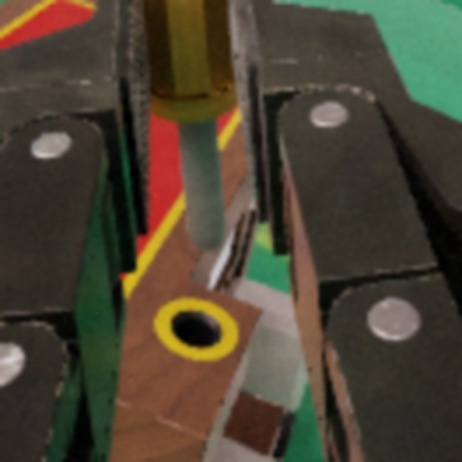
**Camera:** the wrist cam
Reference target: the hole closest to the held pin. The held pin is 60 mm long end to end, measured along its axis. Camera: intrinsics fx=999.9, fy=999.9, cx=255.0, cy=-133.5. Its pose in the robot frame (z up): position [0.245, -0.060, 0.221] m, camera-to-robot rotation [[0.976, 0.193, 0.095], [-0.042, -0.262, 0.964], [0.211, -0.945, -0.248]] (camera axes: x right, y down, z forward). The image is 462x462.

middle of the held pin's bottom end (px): (208, 244)
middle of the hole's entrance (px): (196, 328)
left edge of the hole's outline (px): (173, 322)
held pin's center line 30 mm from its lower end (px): (191, 63)
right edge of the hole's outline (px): (219, 334)
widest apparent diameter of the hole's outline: 47 px
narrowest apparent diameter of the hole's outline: 33 px
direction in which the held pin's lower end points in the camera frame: [0.07, 0.97, 0.23]
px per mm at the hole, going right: 6.5
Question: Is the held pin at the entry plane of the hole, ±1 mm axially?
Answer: no
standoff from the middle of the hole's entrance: 12.5 mm
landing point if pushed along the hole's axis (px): (192, 312)
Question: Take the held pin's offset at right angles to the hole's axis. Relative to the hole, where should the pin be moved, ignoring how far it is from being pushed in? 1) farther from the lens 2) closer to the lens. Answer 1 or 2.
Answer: 2
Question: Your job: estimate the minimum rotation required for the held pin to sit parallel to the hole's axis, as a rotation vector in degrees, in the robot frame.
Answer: [2, 16, 0]
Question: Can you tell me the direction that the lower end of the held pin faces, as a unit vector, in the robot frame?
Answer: [0.28, -0.04, -0.96]
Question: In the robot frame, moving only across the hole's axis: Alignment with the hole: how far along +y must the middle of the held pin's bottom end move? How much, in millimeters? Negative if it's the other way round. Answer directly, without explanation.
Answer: -3.3
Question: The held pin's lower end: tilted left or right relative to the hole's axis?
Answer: right
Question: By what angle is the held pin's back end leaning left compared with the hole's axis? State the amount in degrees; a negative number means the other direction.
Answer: 16
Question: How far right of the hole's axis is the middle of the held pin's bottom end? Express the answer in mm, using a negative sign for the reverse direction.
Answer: -1.2
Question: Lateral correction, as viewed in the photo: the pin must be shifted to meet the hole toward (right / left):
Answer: Right
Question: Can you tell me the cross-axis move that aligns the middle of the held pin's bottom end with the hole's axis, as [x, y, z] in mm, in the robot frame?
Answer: [0.8, -3.3, 0.0]
